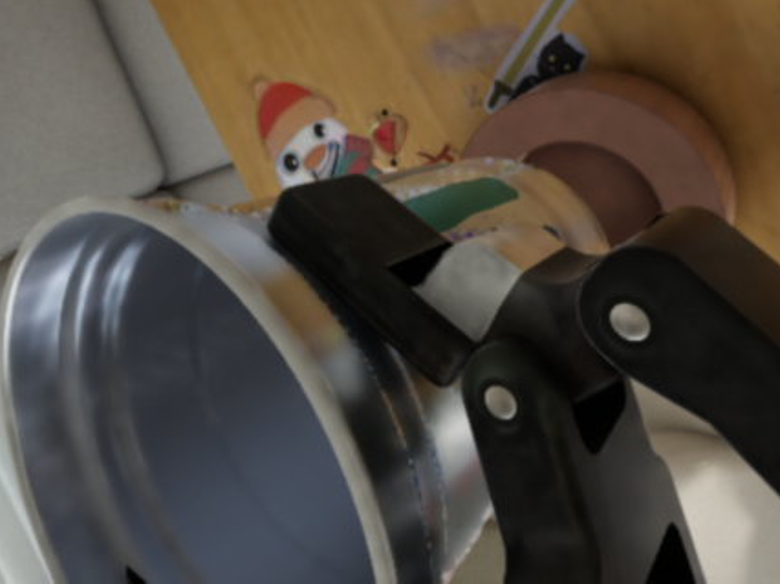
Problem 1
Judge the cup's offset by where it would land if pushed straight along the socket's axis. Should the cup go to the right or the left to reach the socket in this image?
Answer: The left
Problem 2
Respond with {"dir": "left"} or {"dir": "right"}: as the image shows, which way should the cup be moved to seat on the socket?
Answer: {"dir": "left"}
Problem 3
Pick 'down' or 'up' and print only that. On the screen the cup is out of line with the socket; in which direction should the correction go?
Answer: down
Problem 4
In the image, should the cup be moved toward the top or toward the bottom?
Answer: Bottom
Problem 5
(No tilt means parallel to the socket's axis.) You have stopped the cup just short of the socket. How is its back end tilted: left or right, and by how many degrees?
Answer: Left, 7°
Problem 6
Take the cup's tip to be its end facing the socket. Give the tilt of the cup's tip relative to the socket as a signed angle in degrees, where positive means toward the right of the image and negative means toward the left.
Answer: +7°
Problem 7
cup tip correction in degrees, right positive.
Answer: -7
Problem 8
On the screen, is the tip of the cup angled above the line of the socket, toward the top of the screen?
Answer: No
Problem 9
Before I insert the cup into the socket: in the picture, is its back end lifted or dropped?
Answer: Lifted
